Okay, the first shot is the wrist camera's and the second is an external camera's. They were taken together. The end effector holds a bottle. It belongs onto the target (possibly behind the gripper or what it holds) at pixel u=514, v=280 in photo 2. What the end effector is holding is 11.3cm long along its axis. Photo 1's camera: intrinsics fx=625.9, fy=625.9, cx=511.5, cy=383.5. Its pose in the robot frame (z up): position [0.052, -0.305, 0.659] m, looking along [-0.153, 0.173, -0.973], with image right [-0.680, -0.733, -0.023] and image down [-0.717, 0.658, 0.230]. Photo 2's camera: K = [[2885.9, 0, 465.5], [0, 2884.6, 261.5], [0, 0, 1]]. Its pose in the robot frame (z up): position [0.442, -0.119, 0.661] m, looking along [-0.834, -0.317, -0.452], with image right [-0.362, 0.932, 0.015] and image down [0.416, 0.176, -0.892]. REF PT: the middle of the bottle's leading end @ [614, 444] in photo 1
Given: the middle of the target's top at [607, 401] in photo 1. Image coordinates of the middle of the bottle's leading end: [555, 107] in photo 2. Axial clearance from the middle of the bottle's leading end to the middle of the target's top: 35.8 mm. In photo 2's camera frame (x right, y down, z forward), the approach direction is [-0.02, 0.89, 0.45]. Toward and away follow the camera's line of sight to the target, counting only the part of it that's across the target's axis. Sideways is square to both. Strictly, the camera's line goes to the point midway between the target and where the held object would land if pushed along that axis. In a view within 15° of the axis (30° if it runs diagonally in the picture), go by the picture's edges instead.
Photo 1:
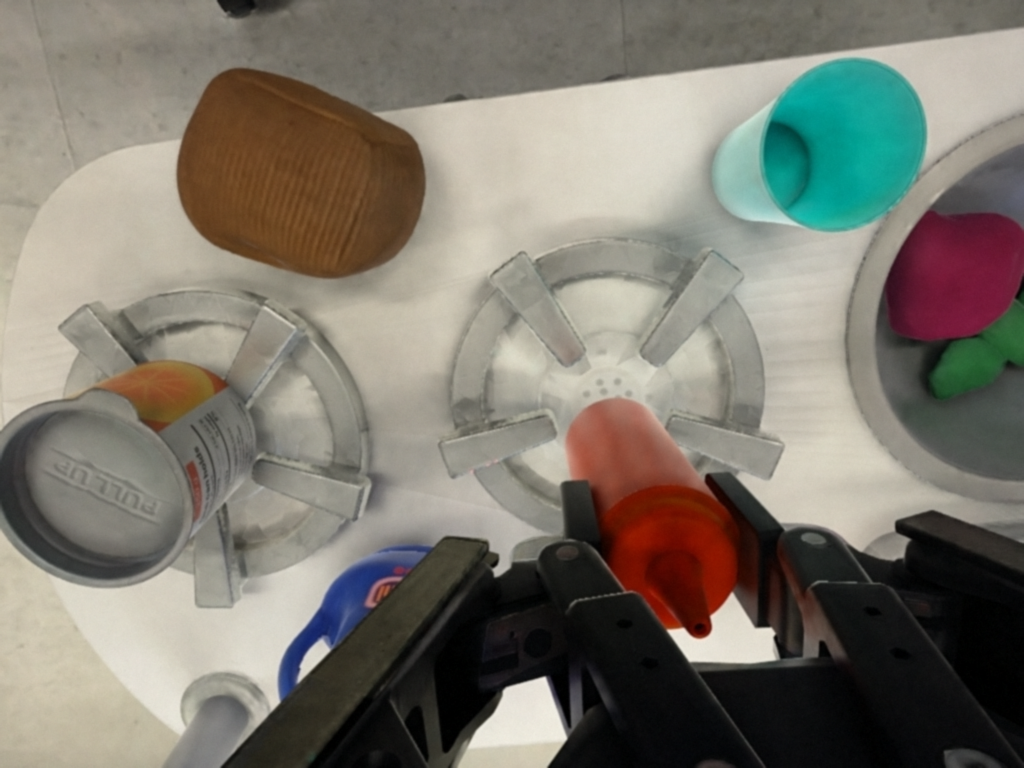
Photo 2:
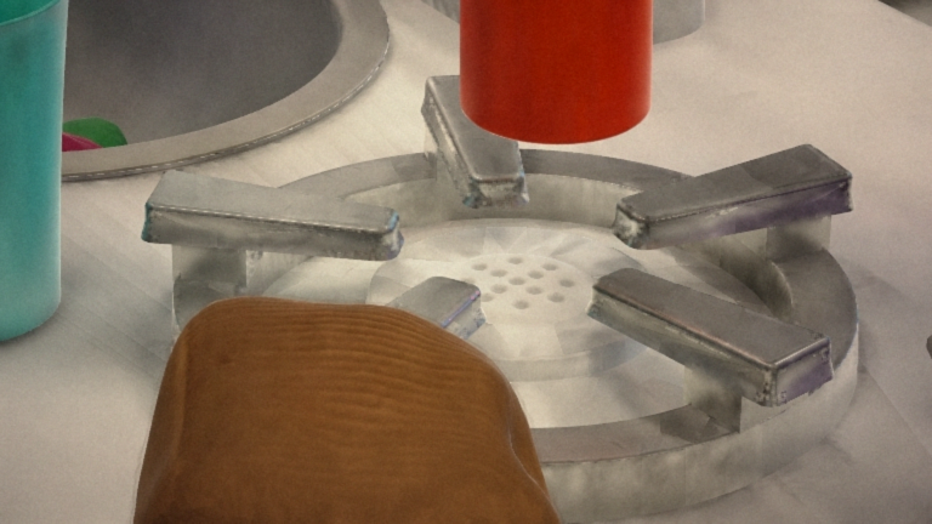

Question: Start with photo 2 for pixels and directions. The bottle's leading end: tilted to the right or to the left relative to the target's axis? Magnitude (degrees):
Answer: right, 1 degree

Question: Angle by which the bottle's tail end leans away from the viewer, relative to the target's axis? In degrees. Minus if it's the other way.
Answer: -1

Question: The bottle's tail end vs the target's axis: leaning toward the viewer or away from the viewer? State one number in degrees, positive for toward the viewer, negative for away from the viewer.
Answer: 1

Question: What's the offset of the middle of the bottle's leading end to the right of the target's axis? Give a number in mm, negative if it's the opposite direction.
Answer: 6.7

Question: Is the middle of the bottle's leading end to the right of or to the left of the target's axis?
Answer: right
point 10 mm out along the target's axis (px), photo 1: [610, 407]
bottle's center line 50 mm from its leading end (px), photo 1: [638, 498]
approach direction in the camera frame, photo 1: [0.02, -0.23, 0.97]
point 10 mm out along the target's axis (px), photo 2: [515, 233]
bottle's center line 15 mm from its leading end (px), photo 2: [556, 32]
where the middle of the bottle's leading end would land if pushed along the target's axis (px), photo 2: [549, 278]
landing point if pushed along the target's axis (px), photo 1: [602, 416]
